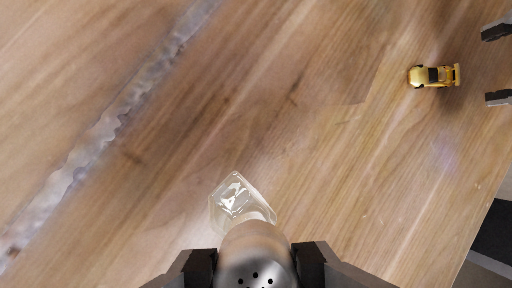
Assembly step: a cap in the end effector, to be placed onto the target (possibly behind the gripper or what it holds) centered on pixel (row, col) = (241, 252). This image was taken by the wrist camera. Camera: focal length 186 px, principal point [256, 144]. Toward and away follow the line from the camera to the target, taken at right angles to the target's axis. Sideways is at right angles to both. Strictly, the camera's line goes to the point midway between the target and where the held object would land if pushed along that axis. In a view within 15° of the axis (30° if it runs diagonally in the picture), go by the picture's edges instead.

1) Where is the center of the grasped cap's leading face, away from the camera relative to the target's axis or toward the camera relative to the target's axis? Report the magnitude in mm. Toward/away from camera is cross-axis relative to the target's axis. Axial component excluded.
Toward, 4.4 mm
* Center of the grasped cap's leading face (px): [255, 255]
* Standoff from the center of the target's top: 18.6 mm
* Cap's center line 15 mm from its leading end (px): [255, 280]
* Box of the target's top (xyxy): [225, 214, 278, 269]
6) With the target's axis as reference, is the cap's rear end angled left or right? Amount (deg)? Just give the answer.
Left, 12°
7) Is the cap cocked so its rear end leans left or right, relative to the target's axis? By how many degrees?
Left, 12°
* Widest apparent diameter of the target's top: 57 px
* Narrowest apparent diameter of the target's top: 50 px
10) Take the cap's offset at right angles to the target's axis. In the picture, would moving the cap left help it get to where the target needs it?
No
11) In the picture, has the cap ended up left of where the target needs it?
Yes
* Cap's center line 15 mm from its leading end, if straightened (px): [263, 279]
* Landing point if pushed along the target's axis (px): [247, 235]
